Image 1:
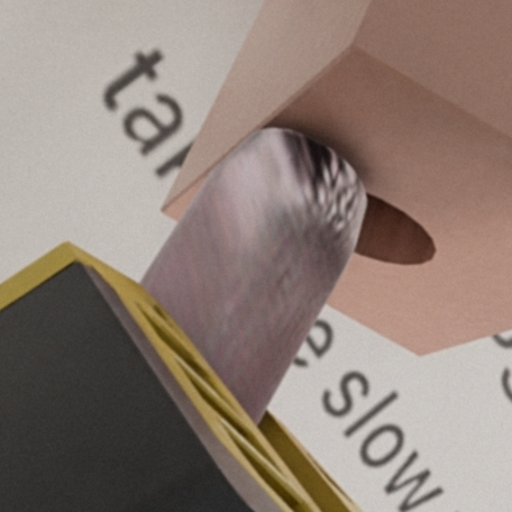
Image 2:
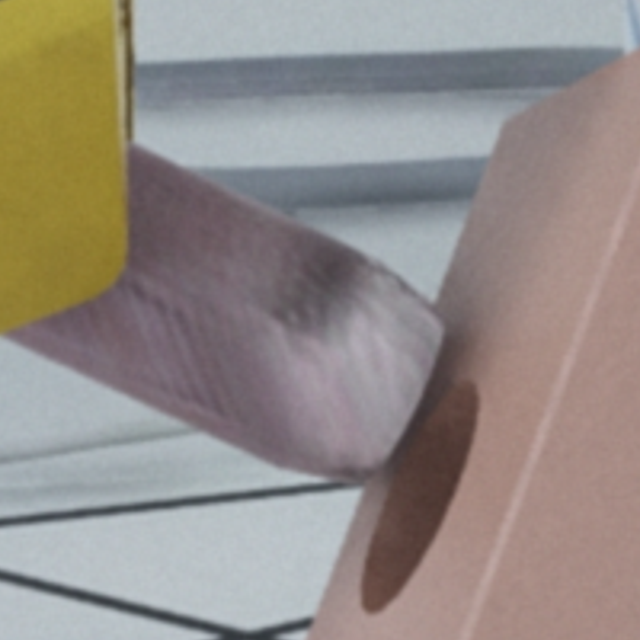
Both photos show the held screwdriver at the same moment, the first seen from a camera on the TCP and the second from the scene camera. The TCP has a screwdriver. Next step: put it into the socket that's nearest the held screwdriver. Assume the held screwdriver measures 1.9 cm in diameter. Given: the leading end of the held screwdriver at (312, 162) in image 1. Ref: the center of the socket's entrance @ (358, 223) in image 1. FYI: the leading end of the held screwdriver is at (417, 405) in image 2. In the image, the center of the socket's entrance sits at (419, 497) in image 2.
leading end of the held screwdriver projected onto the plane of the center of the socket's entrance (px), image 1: (312, 161)
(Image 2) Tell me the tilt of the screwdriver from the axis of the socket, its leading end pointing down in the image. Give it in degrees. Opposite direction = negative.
1
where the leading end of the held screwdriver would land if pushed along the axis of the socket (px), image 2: (418, 406)
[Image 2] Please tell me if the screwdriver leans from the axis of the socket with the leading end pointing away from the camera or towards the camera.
towards
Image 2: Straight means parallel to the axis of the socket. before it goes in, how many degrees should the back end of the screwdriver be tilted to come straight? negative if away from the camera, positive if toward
+7°
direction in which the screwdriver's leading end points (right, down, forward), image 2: [0.90, 0.43, 0.07]
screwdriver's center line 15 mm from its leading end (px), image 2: (253, 327)
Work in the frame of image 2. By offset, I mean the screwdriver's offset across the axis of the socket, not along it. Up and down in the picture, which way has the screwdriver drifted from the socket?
Up
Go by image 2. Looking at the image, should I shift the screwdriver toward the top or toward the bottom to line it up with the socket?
Shift it toward the bottom of the image.
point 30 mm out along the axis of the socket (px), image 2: (84, 347)
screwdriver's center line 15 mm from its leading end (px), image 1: (252, 262)
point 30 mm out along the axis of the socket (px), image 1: (265, 441)
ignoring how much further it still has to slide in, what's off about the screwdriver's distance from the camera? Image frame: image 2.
it's too far
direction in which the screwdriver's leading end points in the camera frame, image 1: [0.49, -0.73, 0.47]
